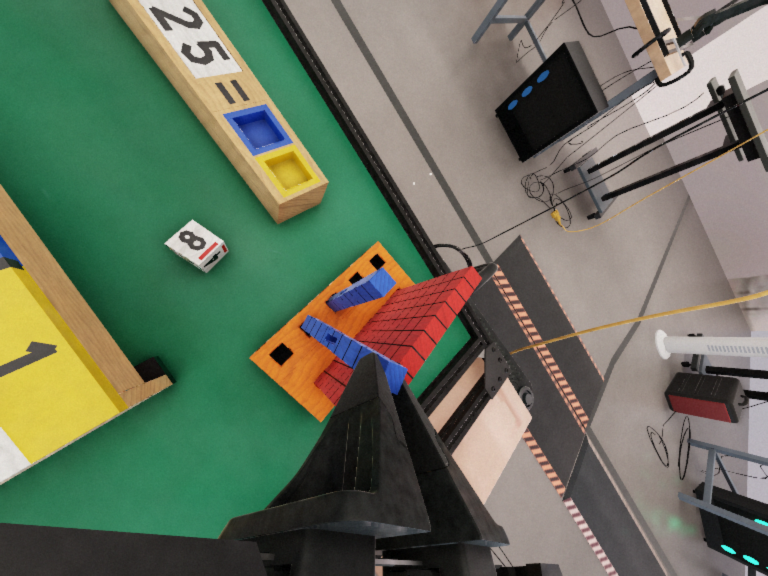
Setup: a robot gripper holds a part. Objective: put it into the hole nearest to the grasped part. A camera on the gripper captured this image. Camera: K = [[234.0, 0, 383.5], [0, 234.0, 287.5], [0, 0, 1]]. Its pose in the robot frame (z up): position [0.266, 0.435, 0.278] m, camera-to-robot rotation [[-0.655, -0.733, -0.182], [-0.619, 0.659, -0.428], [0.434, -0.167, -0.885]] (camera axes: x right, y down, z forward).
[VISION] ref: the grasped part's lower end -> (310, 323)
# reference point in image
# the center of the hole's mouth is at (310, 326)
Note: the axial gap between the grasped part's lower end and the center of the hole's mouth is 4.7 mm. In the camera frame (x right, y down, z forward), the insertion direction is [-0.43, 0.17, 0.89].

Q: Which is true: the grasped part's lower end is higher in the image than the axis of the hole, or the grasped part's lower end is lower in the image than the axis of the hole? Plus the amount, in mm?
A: Higher, 2.9 mm
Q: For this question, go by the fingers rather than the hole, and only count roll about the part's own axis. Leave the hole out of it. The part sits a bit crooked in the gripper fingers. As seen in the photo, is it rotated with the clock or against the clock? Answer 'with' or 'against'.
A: against
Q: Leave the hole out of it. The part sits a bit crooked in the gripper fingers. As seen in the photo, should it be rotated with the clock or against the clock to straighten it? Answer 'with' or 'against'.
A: with
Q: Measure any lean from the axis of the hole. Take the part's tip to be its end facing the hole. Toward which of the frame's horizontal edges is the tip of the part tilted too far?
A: Toward the top edge
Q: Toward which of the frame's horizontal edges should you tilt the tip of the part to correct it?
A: Toward the bottom edge
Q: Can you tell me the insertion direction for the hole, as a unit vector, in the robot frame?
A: [0.00, 0.00, -1.00]
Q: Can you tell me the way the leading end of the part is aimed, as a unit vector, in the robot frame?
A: [0.27, -0.05, -0.96]
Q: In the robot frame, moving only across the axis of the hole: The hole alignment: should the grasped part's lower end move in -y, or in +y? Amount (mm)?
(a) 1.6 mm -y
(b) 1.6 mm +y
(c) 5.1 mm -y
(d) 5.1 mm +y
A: b
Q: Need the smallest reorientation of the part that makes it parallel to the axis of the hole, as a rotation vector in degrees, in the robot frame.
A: [3, 16, 0]
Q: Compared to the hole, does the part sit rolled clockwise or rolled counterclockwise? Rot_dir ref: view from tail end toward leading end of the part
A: Counterclockwise
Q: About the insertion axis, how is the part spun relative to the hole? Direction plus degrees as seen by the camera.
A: CCW 21°
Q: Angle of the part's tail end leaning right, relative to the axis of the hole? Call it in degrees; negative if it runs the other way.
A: 9
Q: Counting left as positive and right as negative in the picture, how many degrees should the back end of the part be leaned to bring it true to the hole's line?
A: 9°
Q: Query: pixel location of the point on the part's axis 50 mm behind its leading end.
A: (328, 335)
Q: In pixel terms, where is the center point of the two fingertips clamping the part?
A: (381, 361)
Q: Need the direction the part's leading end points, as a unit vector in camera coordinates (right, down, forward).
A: [-0.56, -0.07, 0.83]
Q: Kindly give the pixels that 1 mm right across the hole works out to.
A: 1.0
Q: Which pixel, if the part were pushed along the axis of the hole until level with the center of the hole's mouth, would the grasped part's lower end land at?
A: (309, 323)
